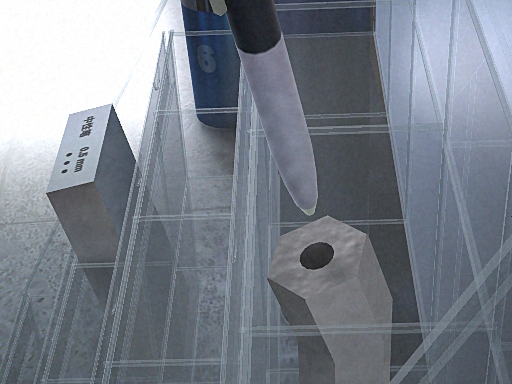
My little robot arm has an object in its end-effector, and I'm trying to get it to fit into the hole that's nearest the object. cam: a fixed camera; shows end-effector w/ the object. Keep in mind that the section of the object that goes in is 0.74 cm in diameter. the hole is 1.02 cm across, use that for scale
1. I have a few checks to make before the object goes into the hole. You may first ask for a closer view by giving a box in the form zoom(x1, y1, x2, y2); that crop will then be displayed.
zoom(170, 100, 400, 330)
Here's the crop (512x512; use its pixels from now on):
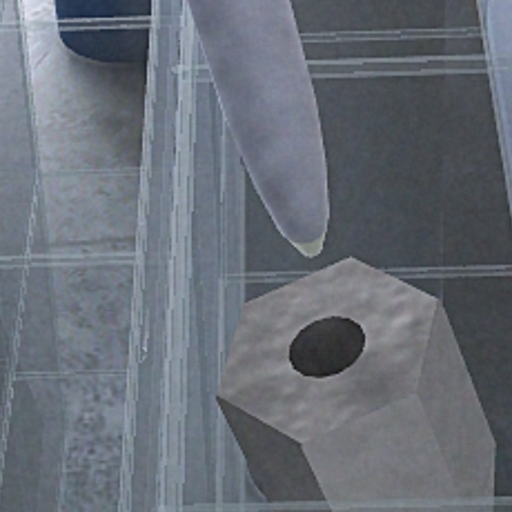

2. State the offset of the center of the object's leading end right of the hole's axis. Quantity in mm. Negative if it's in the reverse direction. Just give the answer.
+3.1

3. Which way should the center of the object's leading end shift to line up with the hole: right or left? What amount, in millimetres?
Left, 3.1 mm

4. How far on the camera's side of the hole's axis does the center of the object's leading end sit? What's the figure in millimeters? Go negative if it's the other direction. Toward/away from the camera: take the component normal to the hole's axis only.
-4.1

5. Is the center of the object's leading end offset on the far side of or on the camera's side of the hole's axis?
Far side

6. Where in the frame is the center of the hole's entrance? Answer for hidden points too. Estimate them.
(326, 346)

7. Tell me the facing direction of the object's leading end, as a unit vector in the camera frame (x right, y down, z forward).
[0.20, 0.54, 0.82]

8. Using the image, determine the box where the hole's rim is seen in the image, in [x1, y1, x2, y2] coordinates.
[288, 316, 365, 377]

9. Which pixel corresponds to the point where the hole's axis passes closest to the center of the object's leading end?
(297, 279)

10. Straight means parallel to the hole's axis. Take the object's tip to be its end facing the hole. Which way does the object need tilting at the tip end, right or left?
Right

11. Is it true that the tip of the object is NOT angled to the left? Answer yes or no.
no

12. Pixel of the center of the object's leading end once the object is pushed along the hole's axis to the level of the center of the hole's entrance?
(340, 315)

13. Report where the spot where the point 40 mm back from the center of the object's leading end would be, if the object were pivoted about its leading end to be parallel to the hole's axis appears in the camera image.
(209, 11)

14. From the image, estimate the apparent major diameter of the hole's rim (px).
79 px

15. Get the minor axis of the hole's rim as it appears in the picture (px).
57 px

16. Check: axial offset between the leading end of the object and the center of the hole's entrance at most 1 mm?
No

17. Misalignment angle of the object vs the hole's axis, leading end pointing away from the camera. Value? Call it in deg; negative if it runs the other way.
+14

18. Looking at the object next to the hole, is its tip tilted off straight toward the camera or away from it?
Its tip is tilted off away from the camera.

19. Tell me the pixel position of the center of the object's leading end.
(311, 248)
